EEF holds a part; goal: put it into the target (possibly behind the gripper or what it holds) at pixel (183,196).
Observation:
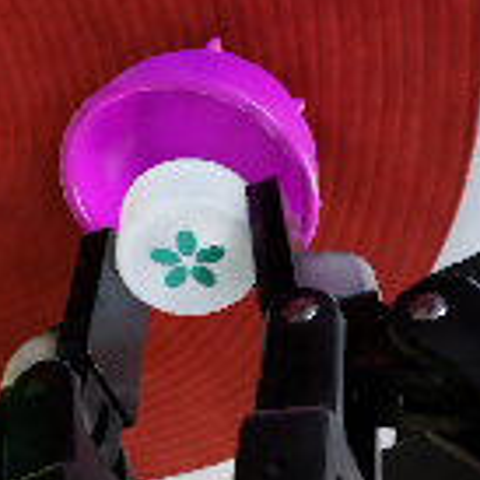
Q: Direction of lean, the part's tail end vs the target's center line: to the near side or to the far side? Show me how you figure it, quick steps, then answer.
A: Leading end at (190, 216)
10 mm back along its center line: (189, 243)
If it were straight, that would be at (177, 244)
The difference has a component of 4.3 px to the near side
At about 3.62 px/mm, that's 4.3 / 3.62 = 1.2 mm
Its tail end leans asin(1.2 / 10) = 7° that way, so its leading end points to the far side
Final answer: near side

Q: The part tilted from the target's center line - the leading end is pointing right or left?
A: left

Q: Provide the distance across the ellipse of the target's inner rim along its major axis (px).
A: 241 px

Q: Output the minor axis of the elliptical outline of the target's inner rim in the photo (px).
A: 188 px

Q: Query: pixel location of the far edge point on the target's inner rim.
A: (149, 275)

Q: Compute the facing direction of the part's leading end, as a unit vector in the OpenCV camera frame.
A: [0.03, -0.53, 0.84]

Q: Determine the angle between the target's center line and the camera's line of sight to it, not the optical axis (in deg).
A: 39°

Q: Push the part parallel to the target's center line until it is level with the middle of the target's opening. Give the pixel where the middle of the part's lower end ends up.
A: (196, 201)

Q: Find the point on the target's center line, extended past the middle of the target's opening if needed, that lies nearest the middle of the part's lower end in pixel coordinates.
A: (176, 211)
